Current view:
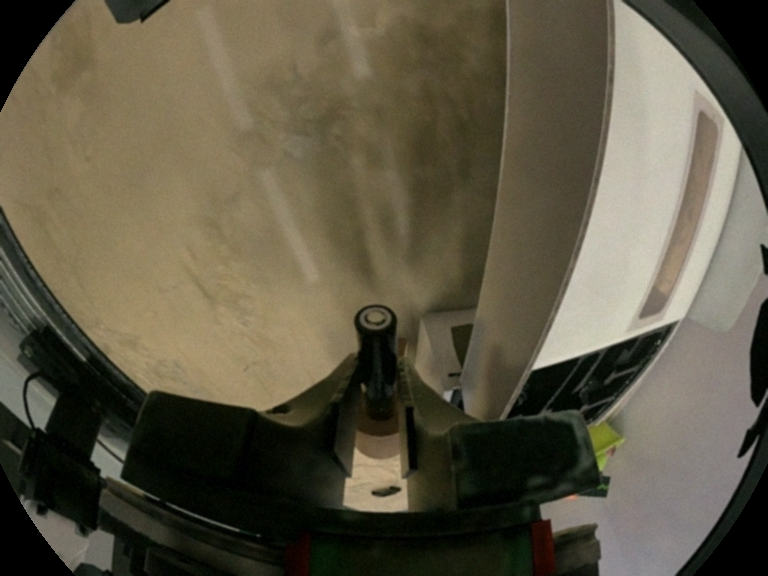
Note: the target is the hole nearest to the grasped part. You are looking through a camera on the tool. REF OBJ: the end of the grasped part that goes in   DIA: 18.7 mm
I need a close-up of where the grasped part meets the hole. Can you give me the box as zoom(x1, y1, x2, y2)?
zoom(310, 280, 450, 420)
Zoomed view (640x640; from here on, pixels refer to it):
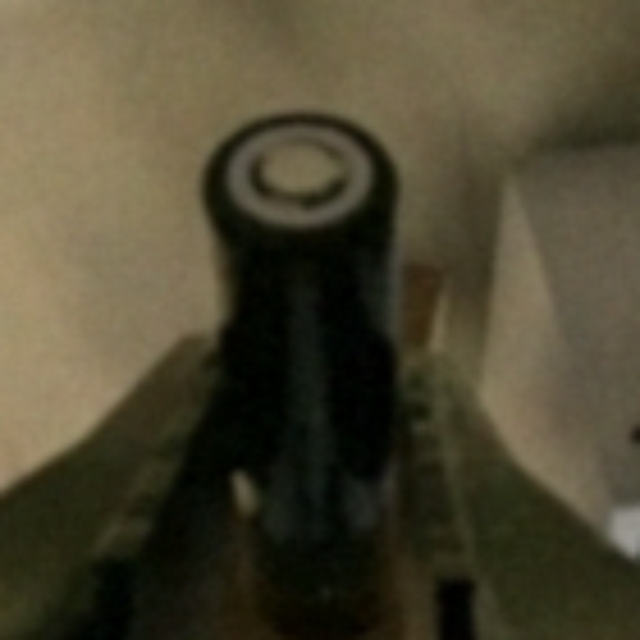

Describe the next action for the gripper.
It's lined up and straight, so slide it straight in.
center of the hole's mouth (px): (321, 571)
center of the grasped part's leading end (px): (318, 543)
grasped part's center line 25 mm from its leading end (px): (313, 431)
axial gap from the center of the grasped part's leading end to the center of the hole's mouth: 6.3 mm
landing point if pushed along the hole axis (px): (319, 567)
